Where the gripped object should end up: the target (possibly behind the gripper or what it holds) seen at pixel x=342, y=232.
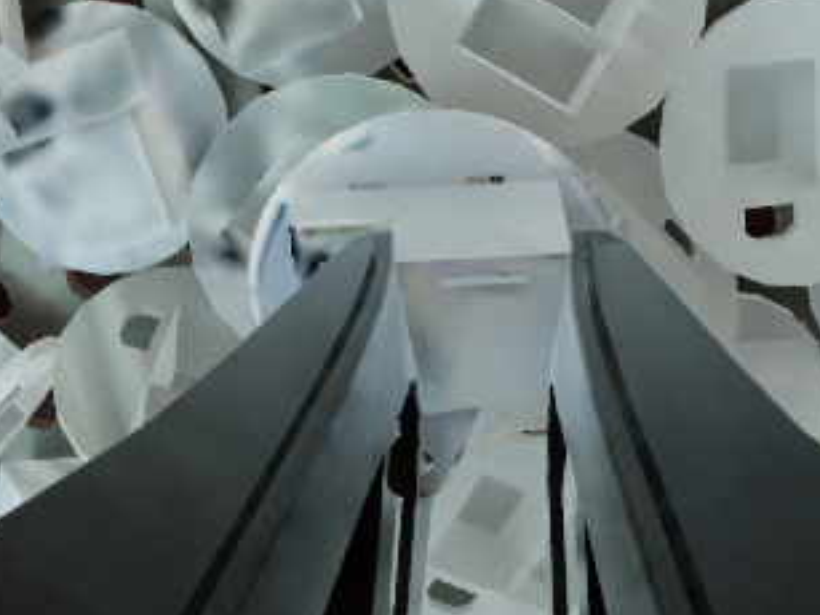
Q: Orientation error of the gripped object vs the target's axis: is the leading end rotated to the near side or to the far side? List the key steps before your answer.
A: Leading end at (434, 276)
20 mm back along its center line: (437, 404)
If it were straight, that would be at (439, 364)
The difference has a component of 41.2 px to the far side
At about 12.24 px/mm, that's 41.2 / 12.24 = 3.4 mm
Its rear end leans asin(3.4 / 20) = 10° that way, so its leading end points to the near side
=> near side
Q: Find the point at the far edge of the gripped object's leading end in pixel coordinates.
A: (416, 421)
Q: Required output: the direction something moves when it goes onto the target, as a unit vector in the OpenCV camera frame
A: [-0.03, -0.19, 0.98]
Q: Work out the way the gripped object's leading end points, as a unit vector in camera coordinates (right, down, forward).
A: [-0.03, -0.35, 0.94]
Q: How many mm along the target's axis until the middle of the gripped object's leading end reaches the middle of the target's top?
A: 14.2 mm
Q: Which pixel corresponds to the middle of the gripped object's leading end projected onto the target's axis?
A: (331, 276)
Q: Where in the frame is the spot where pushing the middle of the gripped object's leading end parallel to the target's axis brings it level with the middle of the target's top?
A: (432, 232)
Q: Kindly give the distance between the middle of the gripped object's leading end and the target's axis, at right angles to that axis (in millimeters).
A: 9.5 mm
